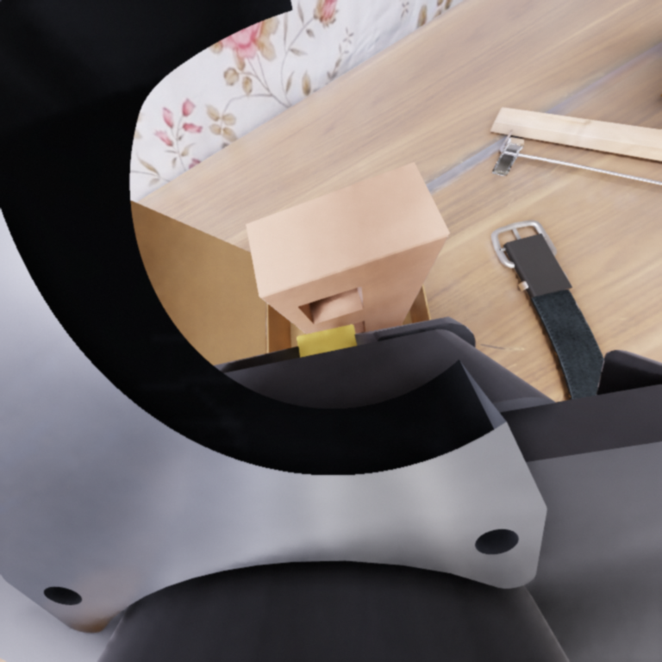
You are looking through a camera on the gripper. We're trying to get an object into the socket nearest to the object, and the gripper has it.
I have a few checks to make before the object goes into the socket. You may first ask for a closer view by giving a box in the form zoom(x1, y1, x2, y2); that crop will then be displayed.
zoom(230, 250, 380, 400)
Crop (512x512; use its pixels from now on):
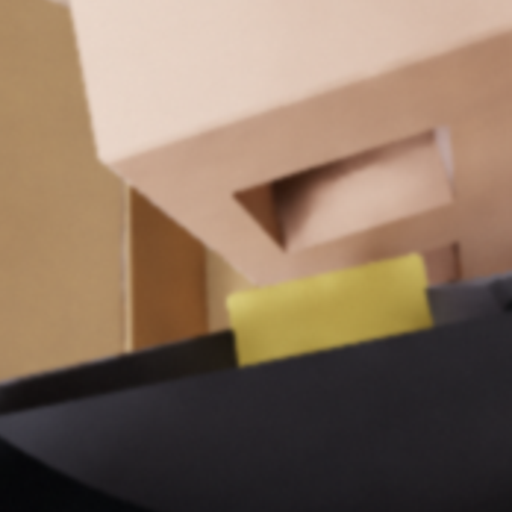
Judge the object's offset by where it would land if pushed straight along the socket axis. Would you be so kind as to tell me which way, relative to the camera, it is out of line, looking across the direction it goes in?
Away from the camera
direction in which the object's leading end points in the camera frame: [-0.19, -0.96, 0.21]
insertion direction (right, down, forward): [-0.25, -0.93, 0.27]
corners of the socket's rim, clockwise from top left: (230,193), (449,123), (455,201), (286,254)
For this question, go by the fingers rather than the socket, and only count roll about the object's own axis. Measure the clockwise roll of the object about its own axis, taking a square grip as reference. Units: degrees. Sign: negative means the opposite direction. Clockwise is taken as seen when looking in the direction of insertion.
0
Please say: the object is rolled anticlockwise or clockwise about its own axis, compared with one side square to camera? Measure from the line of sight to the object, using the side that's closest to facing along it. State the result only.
anticlockwise
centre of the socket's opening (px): (355,198)
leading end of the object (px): (334,290)
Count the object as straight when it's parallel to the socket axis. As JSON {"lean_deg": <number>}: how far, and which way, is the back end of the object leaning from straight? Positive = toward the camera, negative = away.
{"lean_deg": -4}
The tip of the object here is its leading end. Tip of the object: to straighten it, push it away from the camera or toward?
Away
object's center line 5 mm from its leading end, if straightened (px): (342,318)
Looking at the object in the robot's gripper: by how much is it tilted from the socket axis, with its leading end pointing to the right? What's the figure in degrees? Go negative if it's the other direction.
4
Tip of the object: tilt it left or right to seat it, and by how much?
Left by 4°
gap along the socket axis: 0.013 m
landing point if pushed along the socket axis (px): (315,219)
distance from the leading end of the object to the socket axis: 0.009 m
